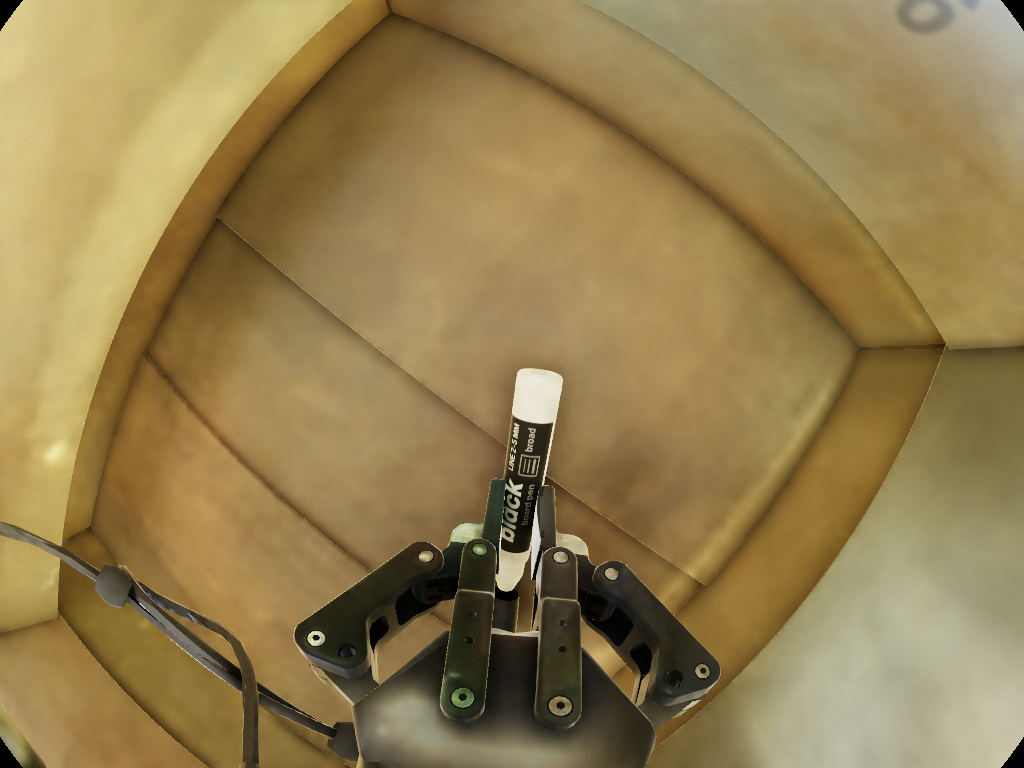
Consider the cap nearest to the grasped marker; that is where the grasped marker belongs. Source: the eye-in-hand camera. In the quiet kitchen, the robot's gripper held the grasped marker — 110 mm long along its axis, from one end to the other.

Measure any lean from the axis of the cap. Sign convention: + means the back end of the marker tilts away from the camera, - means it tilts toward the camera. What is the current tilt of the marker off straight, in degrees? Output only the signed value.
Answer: -13.8
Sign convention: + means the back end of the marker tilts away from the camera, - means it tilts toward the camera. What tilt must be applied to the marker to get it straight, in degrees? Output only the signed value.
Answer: +13.8
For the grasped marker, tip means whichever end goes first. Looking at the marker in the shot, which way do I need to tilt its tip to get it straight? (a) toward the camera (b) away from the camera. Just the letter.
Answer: a
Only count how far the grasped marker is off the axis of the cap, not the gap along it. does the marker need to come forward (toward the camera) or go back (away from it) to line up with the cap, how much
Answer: back, 2 mm
